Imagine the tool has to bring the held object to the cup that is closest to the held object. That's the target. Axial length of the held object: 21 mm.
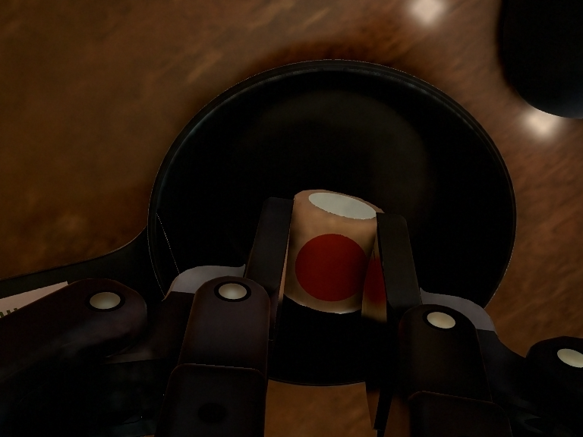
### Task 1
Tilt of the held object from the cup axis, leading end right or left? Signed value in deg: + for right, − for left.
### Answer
0
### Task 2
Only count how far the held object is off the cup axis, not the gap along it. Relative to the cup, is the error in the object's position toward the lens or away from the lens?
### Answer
Toward the lens
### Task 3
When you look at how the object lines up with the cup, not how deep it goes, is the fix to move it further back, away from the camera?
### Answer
Yes
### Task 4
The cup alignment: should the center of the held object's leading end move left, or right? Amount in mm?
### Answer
left, 0.1 mm
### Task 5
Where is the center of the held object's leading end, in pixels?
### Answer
(330, 233)
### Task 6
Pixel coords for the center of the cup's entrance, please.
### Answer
(330, 235)
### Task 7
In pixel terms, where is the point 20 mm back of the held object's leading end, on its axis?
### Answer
(332, 265)
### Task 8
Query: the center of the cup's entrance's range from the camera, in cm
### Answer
15.5 cm
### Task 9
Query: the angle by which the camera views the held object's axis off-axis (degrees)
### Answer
19 degrees
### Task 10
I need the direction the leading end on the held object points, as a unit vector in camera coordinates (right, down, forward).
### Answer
[0.04, -0.31, 0.95]
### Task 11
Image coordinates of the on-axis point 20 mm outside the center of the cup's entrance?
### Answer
(331, 268)
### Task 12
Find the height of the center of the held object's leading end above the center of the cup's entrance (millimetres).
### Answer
0.0 mm
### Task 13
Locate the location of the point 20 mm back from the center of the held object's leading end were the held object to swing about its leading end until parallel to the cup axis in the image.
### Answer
(332, 265)
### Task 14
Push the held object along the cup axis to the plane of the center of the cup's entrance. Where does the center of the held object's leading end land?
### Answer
(330, 232)
